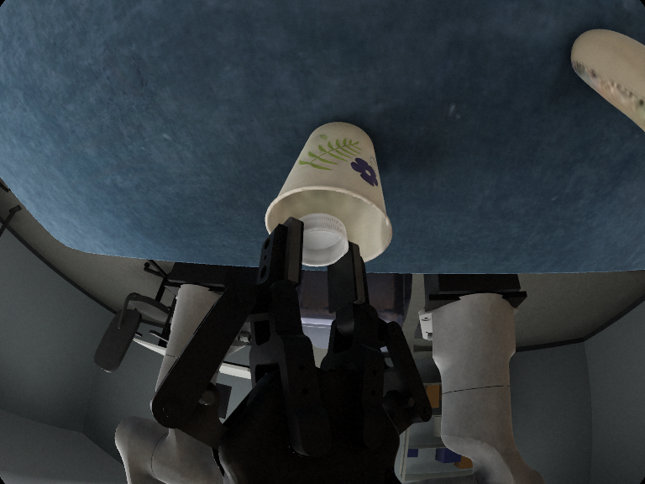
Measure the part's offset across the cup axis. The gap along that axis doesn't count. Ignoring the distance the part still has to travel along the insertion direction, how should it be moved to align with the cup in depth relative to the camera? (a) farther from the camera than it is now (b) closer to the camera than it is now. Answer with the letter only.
a

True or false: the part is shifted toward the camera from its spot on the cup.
True

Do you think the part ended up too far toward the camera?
Yes

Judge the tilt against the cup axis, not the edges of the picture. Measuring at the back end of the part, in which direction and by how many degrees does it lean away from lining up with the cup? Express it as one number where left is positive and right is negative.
-10.3°

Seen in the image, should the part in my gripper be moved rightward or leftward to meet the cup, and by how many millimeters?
Rightward, 6.0 mm

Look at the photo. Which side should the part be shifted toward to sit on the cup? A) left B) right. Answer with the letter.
B

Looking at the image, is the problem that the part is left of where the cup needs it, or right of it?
It's left of it.

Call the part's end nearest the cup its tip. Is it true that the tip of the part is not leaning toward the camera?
Yes
